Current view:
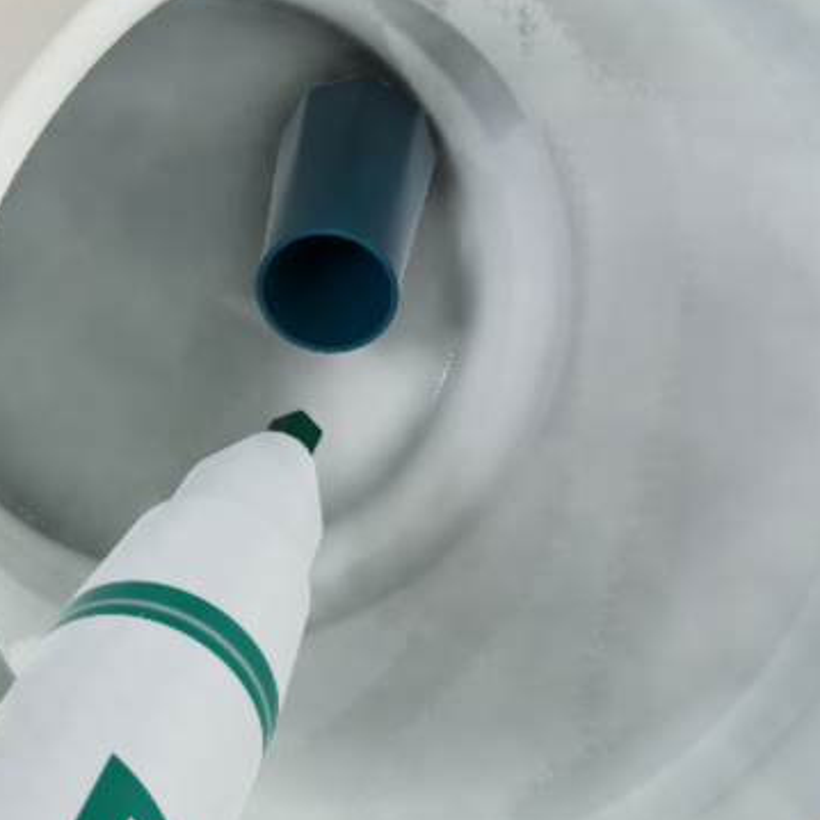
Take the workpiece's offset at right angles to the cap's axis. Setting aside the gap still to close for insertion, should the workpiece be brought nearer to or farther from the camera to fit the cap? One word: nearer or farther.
farther
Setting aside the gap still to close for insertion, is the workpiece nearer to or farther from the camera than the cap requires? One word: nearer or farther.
nearer
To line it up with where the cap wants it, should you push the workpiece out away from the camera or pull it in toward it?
Push out
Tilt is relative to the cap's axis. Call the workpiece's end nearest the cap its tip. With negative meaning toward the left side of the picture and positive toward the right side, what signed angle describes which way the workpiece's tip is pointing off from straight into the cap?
+9°
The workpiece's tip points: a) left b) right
b
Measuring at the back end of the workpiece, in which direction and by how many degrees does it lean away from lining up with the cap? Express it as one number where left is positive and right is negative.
+9°
